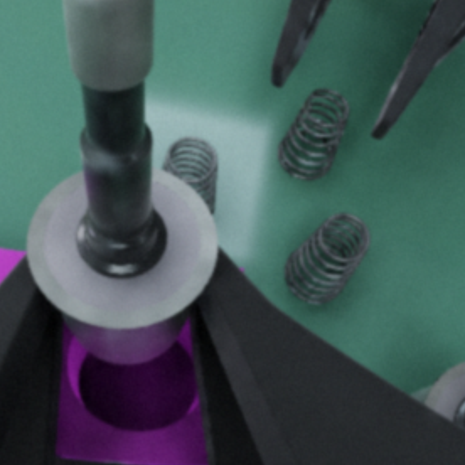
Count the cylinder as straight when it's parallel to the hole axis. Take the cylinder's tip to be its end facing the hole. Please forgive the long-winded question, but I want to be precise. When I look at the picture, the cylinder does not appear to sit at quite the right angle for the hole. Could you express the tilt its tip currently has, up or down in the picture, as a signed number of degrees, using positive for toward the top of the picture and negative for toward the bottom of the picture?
-5°
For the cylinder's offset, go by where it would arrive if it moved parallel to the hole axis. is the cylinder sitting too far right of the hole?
no
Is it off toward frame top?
Yes
